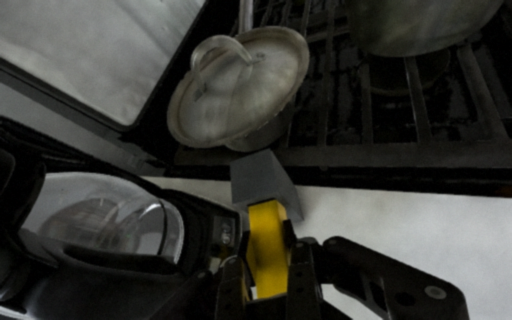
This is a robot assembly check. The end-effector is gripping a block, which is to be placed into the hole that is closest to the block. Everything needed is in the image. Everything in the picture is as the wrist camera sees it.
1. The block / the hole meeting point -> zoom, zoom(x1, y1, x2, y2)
zoom(190, 150, 340, 300)
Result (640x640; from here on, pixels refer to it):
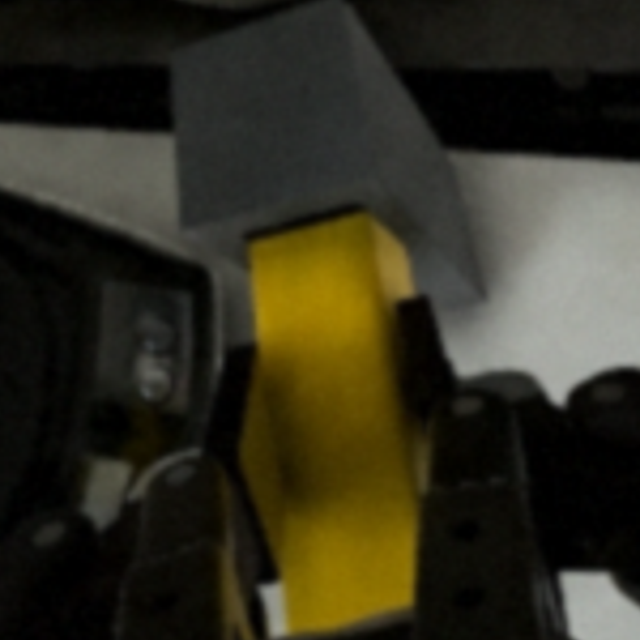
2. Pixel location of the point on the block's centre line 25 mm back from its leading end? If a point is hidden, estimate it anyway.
x=347, y=364
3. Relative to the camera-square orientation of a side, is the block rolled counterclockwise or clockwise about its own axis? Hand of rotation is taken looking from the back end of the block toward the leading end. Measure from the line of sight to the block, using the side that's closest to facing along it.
Counterclockwise
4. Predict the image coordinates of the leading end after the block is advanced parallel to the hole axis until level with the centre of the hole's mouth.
x=327, y=233
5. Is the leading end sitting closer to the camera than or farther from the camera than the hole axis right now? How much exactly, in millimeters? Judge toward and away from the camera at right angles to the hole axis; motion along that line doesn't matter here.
Can't tell exactly from this view: probably between 9.0 mm closer and 2.0 mm farther. A closer look or another angle would help.
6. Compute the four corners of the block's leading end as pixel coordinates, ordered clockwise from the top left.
x=246, y=241, x=367, y=208, x=405, y=246, x=296, y=274
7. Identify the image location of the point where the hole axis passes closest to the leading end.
x=322, y=248
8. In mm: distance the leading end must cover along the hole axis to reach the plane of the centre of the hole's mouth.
2.4 mm
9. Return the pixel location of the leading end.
x=329, y=243
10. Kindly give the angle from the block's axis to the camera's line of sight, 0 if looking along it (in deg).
70
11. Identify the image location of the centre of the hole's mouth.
x=321, y=237
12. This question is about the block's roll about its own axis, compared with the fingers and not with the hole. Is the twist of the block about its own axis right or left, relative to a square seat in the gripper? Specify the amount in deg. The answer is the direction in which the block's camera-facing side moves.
11° left
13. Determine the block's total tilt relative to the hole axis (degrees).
0
